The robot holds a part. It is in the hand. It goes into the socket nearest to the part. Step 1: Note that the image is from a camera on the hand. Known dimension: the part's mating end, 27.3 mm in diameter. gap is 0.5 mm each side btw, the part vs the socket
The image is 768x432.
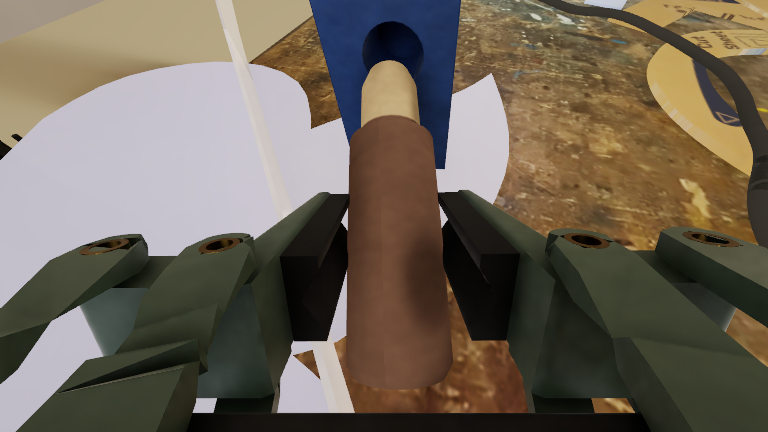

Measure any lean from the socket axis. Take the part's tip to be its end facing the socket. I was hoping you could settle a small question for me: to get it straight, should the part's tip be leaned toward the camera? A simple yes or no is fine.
No
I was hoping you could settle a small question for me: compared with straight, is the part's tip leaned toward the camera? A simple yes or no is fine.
Yes
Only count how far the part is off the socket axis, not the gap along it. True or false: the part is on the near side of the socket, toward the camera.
False
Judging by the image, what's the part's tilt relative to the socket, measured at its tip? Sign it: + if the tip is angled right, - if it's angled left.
-18°
